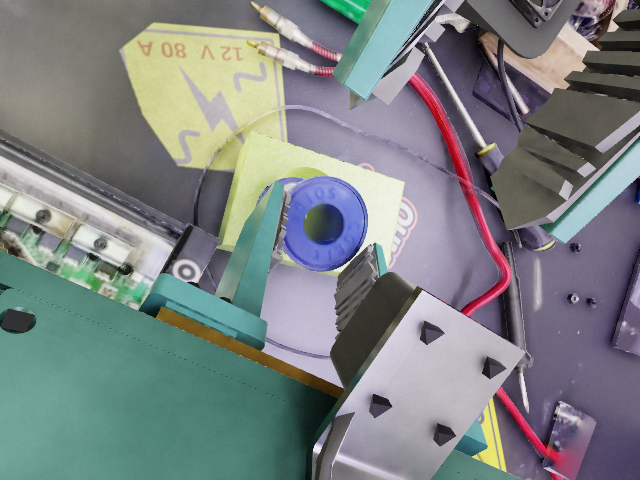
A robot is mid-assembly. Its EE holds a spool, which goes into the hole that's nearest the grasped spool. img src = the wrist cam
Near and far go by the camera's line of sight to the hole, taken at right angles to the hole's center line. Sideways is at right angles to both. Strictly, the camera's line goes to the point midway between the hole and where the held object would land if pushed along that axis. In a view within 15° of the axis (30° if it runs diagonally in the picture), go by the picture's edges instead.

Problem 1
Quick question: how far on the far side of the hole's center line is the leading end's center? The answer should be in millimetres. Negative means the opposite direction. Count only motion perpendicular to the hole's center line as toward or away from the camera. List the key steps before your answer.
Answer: Leading end at [291, 213], hole at [307, 204]
Gap along the axis ≈ 8.7 mm
Pushed straight in, it lands at [287, 215]
Its miss has a component of 22.6 px toward the camera
Scale that way ≈ 1.71 px/mm
Offset = 22.6 / 1.71 = 13.2 mm
Answer: -13.2
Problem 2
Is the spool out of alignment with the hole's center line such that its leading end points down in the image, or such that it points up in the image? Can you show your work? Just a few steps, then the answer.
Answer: Leading end at [291, 213]
50 mm back along its center line: [321, 224]
If it were straight, that would be at [323, 199]
The difference has a component of 22.4 px down in the image
At about 2.4 px/mm, that's 22.4 / 2.4 = 9.3 mm
Its tail end leans asin(9.3 / 50) = 11° that way, so its leading end points up in the image
Answer: up
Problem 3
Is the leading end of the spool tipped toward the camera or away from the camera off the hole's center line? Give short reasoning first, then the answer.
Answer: Leading end at [291, 213]
50 mm back along its center line: [321, 224]
If it were straight, that would be at [323, 199]
The difference has a component of 11.3 px toward the camera
At about 2.24 px/mm, that's 11.3 / 2.24 = 5.0 mm
Its tail end leans asin(5.0 / 50) = 6° that way, so its leading end points away from the camera
Answer: away
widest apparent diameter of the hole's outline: 76 px
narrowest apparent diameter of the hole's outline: 71 px
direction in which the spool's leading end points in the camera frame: [-0.31, -0.15, 0.94]
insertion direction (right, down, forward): [-0.33, 0.06, 0.94]
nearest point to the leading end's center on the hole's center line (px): [312, 201]
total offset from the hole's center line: 13.3 mm
